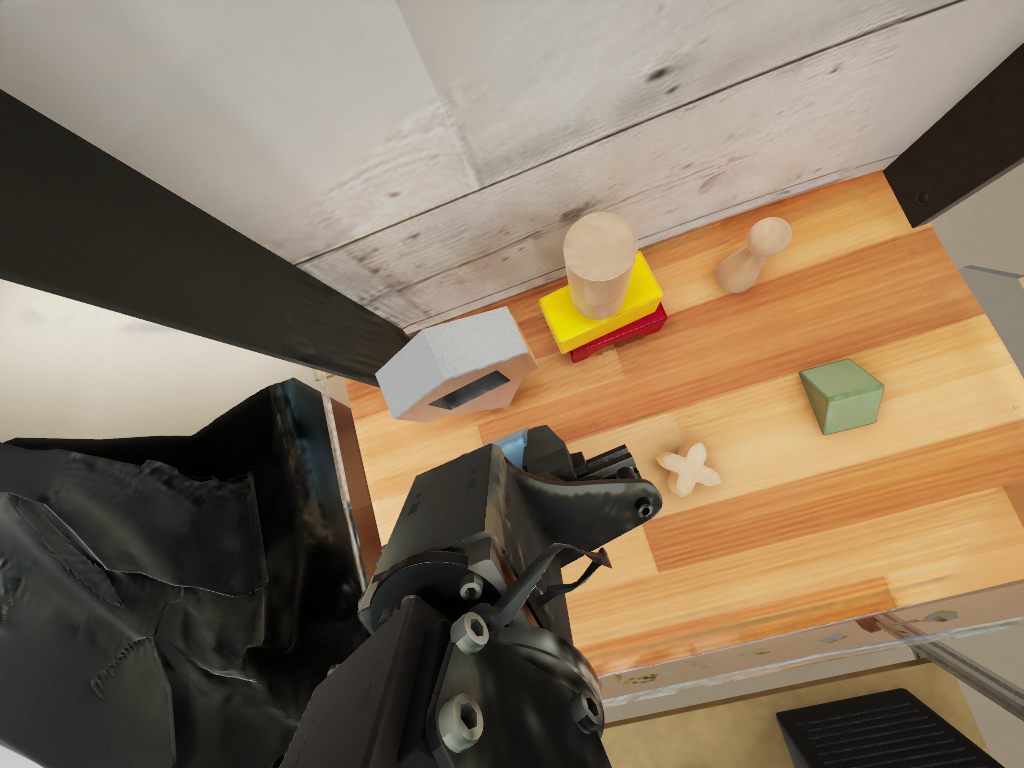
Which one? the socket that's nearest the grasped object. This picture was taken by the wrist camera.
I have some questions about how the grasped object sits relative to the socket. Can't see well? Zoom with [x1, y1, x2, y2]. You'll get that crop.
[370, 340, 560, 530]
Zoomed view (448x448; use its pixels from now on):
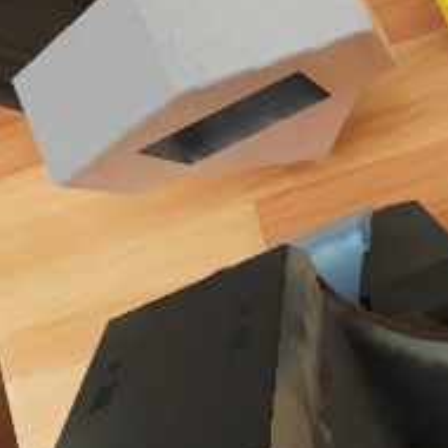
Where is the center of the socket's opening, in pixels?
(240, 122)
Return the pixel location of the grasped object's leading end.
(294, 243)
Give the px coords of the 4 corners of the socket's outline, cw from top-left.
(133, 152), (299, 70), (332, 95), (191, 165)
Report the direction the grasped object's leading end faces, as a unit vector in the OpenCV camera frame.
[-0.41, -0.91, 0.01]
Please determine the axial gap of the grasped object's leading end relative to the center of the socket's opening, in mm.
26.7 mm
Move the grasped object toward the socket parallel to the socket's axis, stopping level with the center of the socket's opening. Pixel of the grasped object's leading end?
(237, 117)
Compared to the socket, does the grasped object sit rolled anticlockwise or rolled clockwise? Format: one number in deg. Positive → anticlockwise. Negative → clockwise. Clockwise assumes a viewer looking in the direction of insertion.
1
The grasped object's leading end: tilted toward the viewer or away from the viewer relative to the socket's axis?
Toward
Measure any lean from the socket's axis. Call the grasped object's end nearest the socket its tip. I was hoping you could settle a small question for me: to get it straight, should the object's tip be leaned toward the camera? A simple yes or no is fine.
No
